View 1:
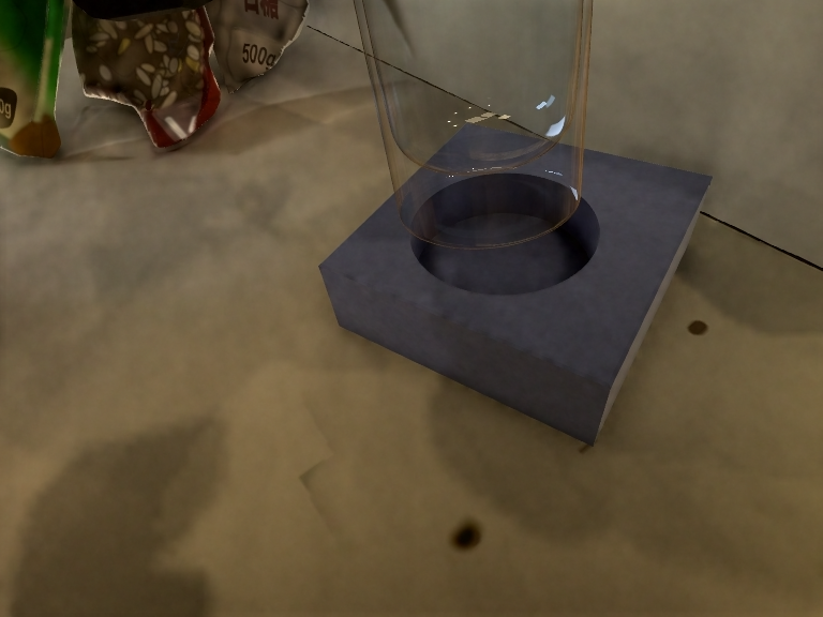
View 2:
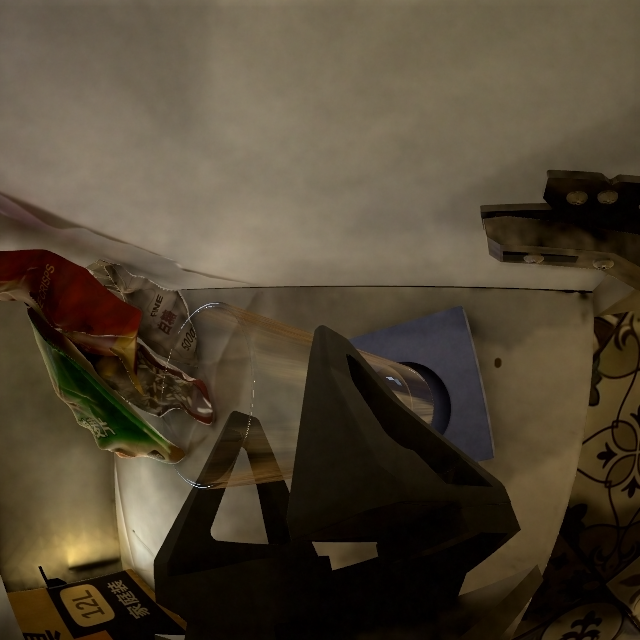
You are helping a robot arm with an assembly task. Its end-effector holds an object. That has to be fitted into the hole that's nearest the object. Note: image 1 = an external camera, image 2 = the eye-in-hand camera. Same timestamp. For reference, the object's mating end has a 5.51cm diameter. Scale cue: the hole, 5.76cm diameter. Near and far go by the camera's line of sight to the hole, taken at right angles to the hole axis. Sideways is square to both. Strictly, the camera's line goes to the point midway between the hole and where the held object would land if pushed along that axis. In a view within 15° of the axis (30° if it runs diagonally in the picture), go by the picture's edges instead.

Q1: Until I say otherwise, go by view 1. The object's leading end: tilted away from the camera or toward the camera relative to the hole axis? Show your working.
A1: If it were straight, the object would be seen about 53° from end-on
It's seen about 63° from end-on
Its tail end leans 63 - 53 = 10° away from the camera, so its leading end points toward the camera
=> toward
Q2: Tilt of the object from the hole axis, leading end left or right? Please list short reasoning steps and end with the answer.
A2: Leading end at (487, 205)
50 mm back along its center line: (473, 24)
If it were straight, that would be at (485, 34)
The difference has a component of 12.9 px left
At about 4.15 px/mm, that's 12.9 / 4.15 = 3.1 mm
Its tail end leans asin(3.1 / 50) = 4° that way, so its leading end points right
=> right
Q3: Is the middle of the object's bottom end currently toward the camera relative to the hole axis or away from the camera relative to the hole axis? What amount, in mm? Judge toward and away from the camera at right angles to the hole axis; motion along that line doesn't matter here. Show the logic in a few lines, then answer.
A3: View 1: leading end at (487, 205), hole at (501, 227)
View 2: leading end at (392, 409), hole at (404, 409)
Let g be the gap along the axis, d the offset away from view 1's camera, and s the offset to the right in view 1
s ≈ -4.5 mm
In view 1 it looks 6.7 mm out along the axis: 0.77 g + 0.64 d + 0.01 s = 6.7
In view 2 it looks -2.0 mm across the axis (down is positive): -0.94 d - 0.35 s = -2.0
Solving: g = 5.6 mm, d = 3.8 mm
=> away, 3.8 mm
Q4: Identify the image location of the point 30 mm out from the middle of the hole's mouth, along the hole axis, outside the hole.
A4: (503, 139)
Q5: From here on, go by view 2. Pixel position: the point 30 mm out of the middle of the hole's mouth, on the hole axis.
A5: (388, 414)
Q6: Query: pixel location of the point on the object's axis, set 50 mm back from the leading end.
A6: (342, 407)
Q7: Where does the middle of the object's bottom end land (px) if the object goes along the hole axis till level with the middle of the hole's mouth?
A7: (394, 408)
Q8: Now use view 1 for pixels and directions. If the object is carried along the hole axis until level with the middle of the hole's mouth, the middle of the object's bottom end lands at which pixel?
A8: (487, 219)
